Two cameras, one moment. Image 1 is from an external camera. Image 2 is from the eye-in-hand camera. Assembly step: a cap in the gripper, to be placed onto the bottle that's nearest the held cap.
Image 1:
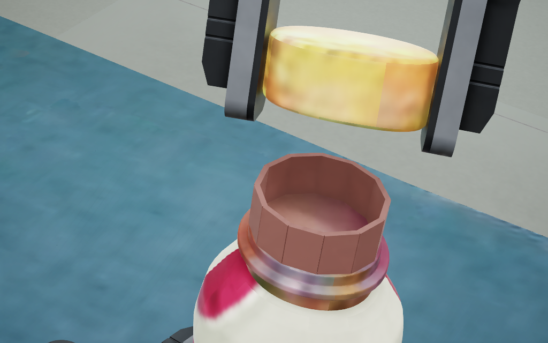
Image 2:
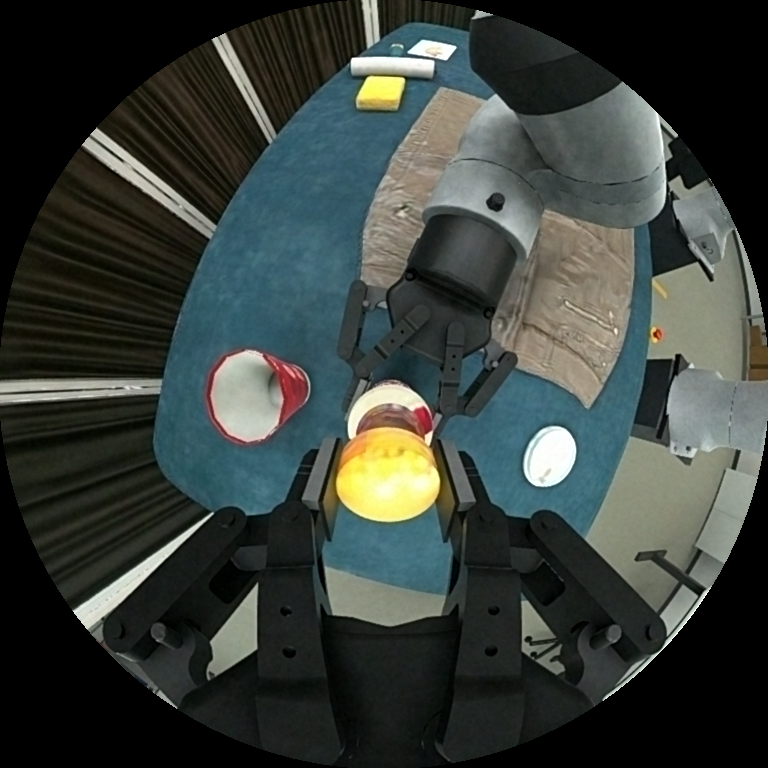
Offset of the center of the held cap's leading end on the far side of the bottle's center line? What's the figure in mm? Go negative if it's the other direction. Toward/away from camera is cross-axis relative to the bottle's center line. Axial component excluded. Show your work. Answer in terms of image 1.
Image 1: leading end at (345, 110), bottle at (322, 191)
Image 2: leading end at (386, 464), bottle at (390, 445)
Let g be the gap along the axis, d the offset away from image 1's camera, and s the offset to the right in image 1
s ≈ 1.7 mm
In image 1 it looks 19.2 mm out along the axis: 0.81 g + 0.59 d = 19.2
In image 2 it looks 7.9 mm out along the axis: 0.27 g + 0.96 d - 0.02 s = 7.9
Solving: g = 22.2 mm, d = 2.0 mm
Answer: 2.0
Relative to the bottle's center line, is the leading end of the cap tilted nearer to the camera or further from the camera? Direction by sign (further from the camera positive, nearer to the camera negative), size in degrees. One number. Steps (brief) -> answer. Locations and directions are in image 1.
If it were straight, the cap would be seen about 58° from end-on
It's seen about 77° from end-on
Its rear end leans 77 - 58 = 19° further from the camera, so its leading end points nearer to the camera
Answer: -19
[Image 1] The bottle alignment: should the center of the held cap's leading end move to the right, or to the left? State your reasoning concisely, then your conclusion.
Leading end at (345, 110), bottle at (322, 191)
Gap along the axis ≈ 22.4 mm
Pushed straight on, it lands at (330, 188)
Its miss has a component of 7.1 px to the right
Scale that way ≈ 4.13 px/mm
Offset = 7.1 / 4.13 = 1.7 mm
Answer: Left
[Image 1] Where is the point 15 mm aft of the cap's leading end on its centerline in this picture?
(356, 46)
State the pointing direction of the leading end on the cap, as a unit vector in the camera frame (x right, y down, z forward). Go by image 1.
[-0.14, 0.94, 0.30]
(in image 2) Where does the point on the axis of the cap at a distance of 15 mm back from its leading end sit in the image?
(387, 489)
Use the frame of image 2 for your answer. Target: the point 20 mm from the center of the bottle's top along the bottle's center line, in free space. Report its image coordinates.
(390, 458)
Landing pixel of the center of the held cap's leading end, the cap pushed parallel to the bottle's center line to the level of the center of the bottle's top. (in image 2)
(387, 449)
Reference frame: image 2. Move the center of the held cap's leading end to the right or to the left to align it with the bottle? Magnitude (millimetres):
Right, 1.7 mm
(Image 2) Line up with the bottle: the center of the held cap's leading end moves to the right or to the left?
Right
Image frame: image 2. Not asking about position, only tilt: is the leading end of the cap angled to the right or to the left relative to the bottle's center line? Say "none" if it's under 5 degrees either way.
none
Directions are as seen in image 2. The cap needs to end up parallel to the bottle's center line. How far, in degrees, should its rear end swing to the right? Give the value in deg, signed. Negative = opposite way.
-1
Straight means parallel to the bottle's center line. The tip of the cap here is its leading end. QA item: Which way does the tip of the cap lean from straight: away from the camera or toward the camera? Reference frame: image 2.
The tip leans 18° toward the camera.
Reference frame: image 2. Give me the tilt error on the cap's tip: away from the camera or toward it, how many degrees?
Toward the camera, 18°
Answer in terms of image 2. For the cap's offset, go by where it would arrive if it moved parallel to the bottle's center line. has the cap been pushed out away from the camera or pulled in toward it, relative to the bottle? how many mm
pushed out away from the camera, 2.0 mm
